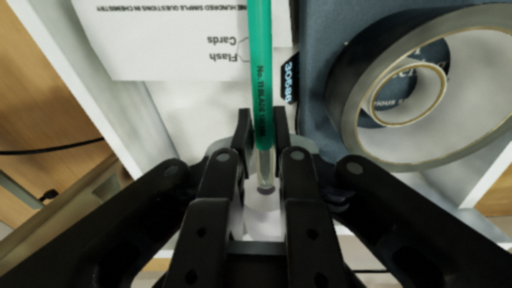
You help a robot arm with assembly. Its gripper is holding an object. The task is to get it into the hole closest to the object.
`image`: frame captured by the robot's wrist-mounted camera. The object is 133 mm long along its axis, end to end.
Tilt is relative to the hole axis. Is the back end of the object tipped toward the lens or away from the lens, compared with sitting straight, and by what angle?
Toward the lens, 6°
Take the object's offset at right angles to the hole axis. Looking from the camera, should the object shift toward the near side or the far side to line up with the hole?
Far side
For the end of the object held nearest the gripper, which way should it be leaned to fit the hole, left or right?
left
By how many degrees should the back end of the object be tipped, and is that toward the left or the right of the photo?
2°, toward the left.
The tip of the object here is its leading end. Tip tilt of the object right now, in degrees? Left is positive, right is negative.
+2°
